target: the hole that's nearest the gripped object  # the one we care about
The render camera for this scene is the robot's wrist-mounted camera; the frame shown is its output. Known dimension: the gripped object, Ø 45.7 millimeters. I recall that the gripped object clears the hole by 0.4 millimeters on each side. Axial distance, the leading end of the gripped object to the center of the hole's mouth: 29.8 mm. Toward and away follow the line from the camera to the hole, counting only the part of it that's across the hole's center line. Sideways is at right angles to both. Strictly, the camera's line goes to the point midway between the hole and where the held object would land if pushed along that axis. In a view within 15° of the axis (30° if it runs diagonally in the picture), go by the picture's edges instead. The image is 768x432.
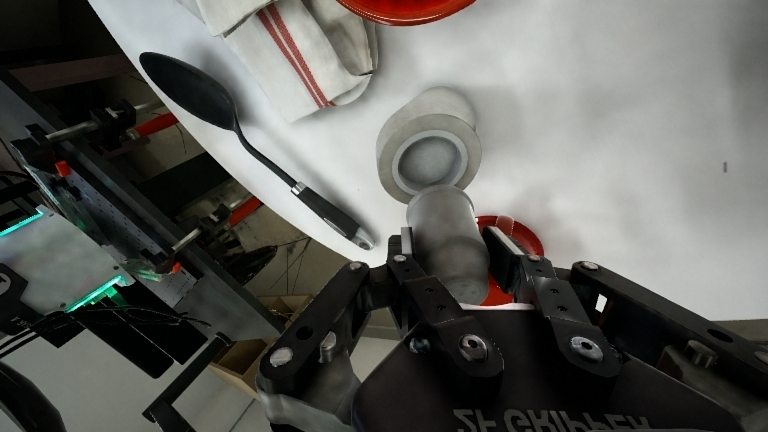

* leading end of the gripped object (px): (439, 213)
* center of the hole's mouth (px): (429, 166)
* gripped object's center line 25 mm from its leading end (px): (444, 235)
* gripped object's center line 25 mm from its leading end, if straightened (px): (448, 239)
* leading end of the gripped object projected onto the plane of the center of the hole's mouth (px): (430, 188)
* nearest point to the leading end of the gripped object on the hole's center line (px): (439, 190)

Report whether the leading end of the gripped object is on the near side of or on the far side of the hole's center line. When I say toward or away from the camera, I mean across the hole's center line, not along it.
far side

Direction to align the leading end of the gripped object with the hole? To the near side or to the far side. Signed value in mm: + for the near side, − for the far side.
18.9

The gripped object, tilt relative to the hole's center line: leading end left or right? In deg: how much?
3 degrees right

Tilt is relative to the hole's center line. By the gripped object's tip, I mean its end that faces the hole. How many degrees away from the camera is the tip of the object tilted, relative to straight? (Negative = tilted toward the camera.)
10°

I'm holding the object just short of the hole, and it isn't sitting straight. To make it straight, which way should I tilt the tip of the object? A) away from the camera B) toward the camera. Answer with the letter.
B
